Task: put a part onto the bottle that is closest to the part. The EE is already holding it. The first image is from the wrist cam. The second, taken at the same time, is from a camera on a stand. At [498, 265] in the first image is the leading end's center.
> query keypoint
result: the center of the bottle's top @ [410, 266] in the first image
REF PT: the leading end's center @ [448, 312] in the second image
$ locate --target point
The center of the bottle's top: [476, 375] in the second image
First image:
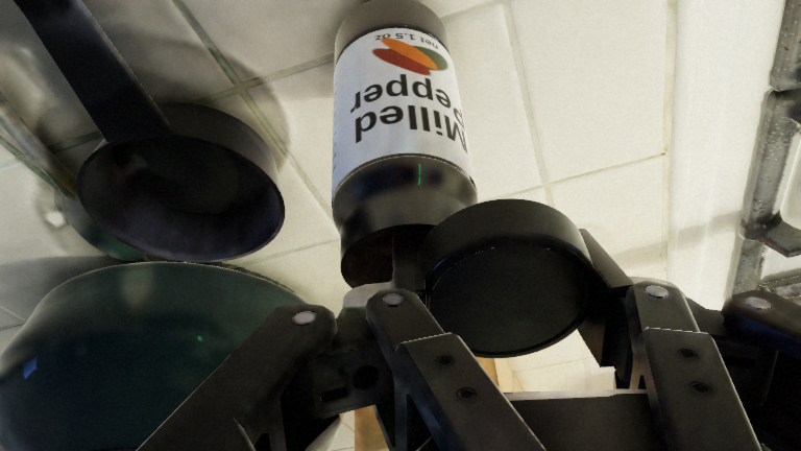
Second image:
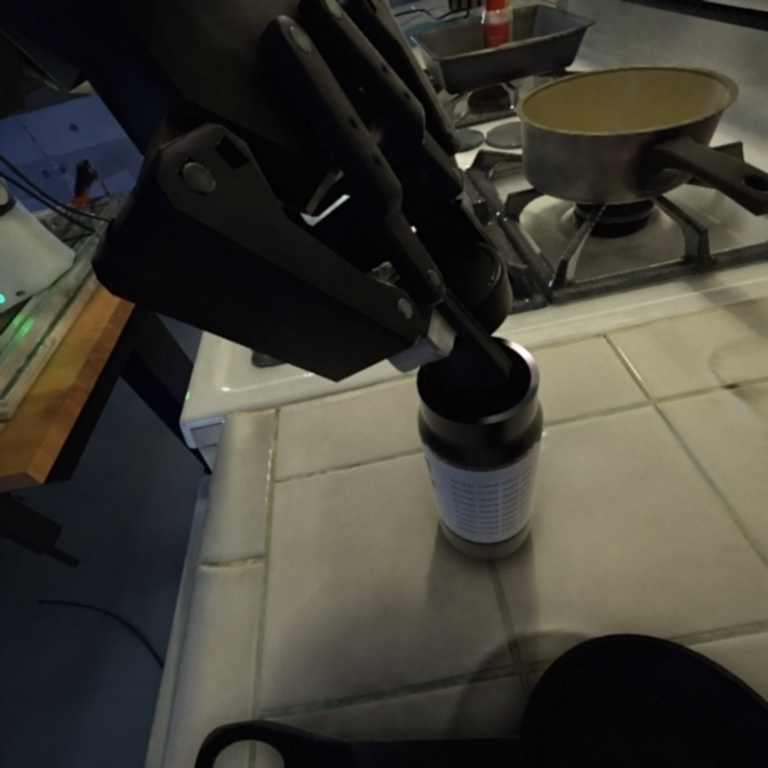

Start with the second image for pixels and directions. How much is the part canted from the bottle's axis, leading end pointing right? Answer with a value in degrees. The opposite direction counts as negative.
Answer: 12
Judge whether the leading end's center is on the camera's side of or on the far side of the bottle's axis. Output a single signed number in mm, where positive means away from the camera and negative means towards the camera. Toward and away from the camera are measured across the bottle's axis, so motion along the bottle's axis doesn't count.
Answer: 24.1
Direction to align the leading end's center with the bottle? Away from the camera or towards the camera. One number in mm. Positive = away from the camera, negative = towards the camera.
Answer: -24.1
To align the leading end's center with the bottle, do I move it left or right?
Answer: right
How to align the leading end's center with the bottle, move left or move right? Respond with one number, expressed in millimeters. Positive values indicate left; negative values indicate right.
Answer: -7.3
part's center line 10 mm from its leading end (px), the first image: [505, 292]
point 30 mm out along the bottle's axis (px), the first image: [418, 365]
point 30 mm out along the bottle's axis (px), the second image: [471, 303]
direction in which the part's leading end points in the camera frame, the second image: [0.39, 0.63, 0.67]
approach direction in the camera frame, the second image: [0.19, 0.66, 0.73]
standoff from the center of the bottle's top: 8.1 mm
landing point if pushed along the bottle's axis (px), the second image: [450, 329]
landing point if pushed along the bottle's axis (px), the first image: [494, 240]
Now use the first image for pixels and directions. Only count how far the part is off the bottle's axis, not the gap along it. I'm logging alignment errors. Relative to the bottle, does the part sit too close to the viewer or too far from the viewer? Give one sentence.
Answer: It sits too close to the viewer.
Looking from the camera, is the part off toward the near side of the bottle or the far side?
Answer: Near side
